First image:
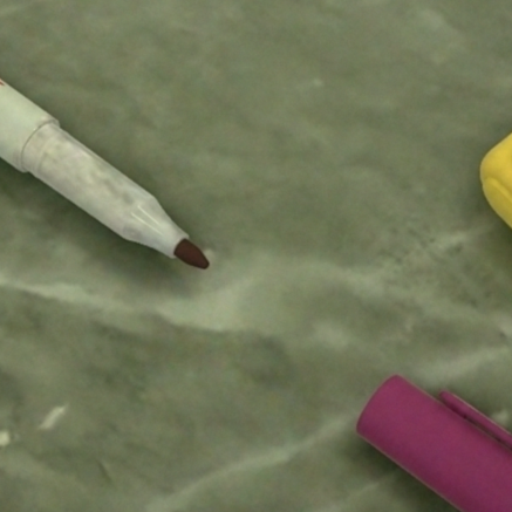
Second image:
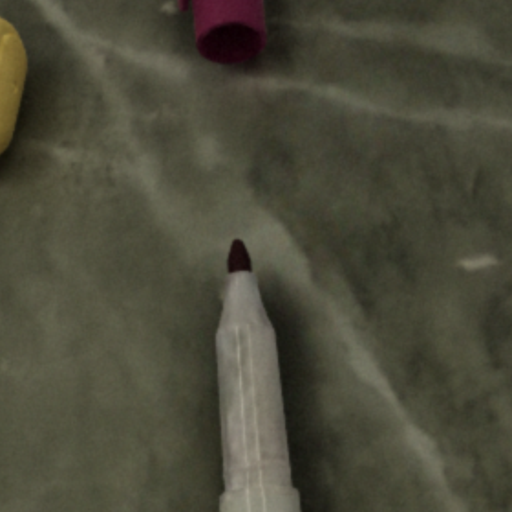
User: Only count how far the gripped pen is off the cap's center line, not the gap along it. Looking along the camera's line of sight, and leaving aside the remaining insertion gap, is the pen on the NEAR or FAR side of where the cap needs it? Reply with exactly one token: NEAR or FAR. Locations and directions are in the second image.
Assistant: NEAR
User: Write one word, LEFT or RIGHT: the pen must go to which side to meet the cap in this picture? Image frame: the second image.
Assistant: RIGHT
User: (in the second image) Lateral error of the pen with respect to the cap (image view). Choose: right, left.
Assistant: Left
